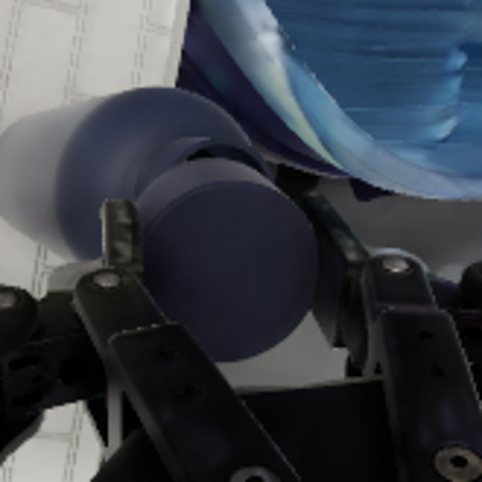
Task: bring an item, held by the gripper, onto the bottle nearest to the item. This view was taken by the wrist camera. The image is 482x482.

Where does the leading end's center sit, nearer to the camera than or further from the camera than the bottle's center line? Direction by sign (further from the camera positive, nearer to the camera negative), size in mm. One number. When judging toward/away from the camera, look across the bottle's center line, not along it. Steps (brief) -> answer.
Leading end at (208, 240), bottle at (221, 202)
Gap along the axis ≈ 17.1 mm
Pushed straight on, it lands at (181, 232)
Its miss has a component of 32.2 px nearer to the camera
Scale that way ≈ 3.27 px/mm
Offset = 32.2 / 3.27 = 9.8 mm
So: -9.8
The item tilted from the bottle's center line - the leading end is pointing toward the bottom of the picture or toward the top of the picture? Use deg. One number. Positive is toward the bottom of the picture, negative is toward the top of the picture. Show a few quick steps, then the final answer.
Leading end at (208, 240)
20 mm back along its center line: (223, 266)
If it were straight, that would be at (245, 250)
The difference has a component of 19.9 px toward the bottom of the picture
At about 4.44 px/mm, that's 19.9 / 4.44 = 4.5 mm
Its rear end leans asin(4.5 / 20) = 13° that way, so its leading end points toward the top of the picture
So: -13
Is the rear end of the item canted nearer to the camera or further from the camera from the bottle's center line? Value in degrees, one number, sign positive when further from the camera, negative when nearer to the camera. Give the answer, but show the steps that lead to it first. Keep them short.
Leading end at (208, 240)
20 mm back along its center line: (223, 266)
If it were straight, that would be at (245, 250)
The difference has a component of 16.8 px nearer to the camera
At about 3.87 px/mm, that's 16.8 / 3.87 = 4.3 mm
Its rear end leans asin(4.3 / 20) = 12° that way, so its leading end points further from the camera
So: -12
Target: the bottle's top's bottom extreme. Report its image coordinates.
(206, 267)
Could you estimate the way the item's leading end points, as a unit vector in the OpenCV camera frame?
[-0.02, -0.19, 0.98]
